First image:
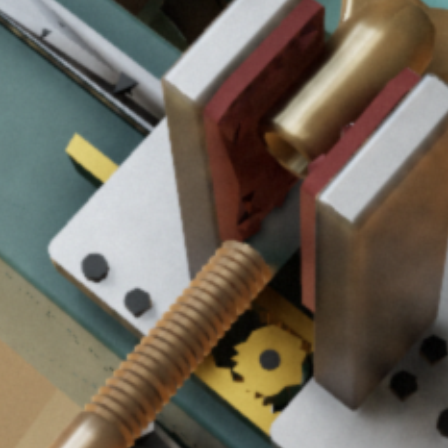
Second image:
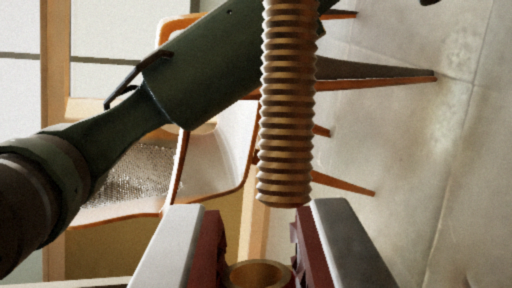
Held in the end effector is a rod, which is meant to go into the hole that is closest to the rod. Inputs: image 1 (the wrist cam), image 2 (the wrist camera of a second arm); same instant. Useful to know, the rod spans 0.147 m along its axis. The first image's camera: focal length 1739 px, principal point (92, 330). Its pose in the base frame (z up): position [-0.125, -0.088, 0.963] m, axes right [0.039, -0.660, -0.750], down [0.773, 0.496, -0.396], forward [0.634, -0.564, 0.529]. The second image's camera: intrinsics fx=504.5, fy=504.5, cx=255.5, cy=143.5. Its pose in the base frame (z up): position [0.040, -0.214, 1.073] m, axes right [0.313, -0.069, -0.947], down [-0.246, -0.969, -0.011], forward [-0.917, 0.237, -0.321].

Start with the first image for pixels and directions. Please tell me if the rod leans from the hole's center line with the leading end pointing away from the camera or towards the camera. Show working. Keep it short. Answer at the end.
If it were straight, the rod would be seen about 76° from end-on
It's seen about 64° from end-on
Its rear end leans 76 - 64 = 12° towards the camera, so its leading end points away from the camera
So: Away

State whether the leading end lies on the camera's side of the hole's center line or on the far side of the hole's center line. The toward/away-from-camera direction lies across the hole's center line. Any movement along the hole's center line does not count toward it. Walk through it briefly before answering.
The first image: leading end at (250, 256), hole at (288, 154)
The second image: leading end at (283, 205), hole at (256, 275)
Let g be the gap along the axis, d the offset away from the first image's camera, and s the offset to the right in the first image
s ≈ 4.3 mm
In the first image it looks 10.7 mm out along the axis: 0.96 g + 0.3 d = 10.7
In the second image it looks 7.4 mm out along the axis: 0.88 g - 0.46 d - 0.13 s = 7.4
Solving: g = 10.4 mm, d = 2.5 mm
So: Far side

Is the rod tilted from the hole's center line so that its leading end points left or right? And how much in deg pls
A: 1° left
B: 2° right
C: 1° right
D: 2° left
D

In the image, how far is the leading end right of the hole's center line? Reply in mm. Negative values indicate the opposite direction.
4.3
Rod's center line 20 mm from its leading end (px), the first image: (137, 391)
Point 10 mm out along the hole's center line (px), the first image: (226, 222)
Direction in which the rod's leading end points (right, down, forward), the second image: [-0.04, 1.00, 0.04]
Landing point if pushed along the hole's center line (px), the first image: (313, 186)
